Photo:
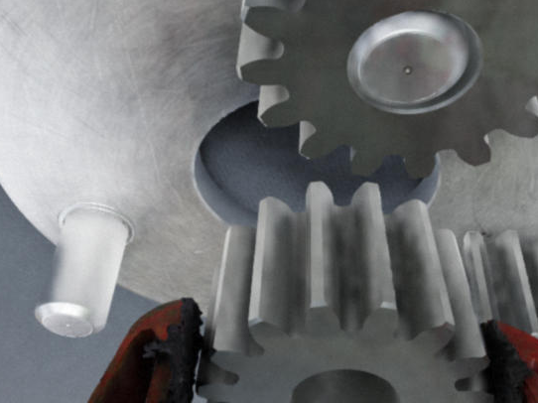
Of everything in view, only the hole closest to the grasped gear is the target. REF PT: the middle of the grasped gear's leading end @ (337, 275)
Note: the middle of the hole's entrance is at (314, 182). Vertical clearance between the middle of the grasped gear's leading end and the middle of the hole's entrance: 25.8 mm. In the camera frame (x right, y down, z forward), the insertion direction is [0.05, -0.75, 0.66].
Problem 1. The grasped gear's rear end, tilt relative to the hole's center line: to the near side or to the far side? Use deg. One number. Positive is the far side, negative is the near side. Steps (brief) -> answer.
If it were straight, the grasped gear would be seen about 59° from end-on
It's seen about 46° from end-on
Its rear end leans 59 - 46 = 13° to the near side, so its leading end points to the far side
So: -13
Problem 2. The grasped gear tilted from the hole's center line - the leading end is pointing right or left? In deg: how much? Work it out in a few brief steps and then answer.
Leading end at (337, 275)
20 mm back along its center line: (342, 373)
If it were straight, that would be at (338, 388)
The difference has a component of 3.4 px right
At about 6.63 px/mm, that's 3.4 / 6.63 = 0.5 mm
Its rear end leans asin(0.5 / 20) = 1° that way, so its leading end points left
So: left, 1°
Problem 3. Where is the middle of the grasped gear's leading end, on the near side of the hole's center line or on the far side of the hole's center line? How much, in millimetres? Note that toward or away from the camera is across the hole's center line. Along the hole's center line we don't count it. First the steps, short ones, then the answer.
Leading end at (337, 275), hole at (314, 182)
Gap along the axis ≈ 25.8 mm
Pushed straight in, it lands at (335, 164)
Its miss has a component of 18.6 px to the near side
Scale that way ≈ 3.15 px/mm
Offset = 18.6 / 3.15 = 5.9 mm
So: near side, 5.9 mm
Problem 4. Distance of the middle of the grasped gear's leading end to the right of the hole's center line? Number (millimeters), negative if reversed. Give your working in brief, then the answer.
Leading end at (337, 275), hole at (314, 182)
Gap along the axis ≈ 25.8 mm
Pushed straight in, it lands at (335, 164)
Its miss has a component of 20.9 px right
Scale that way ≈ 4.88 px/mm
Offset = 20.9 / 4.88 = 4.3 mm
So: 4.3
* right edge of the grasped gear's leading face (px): (460, 275)
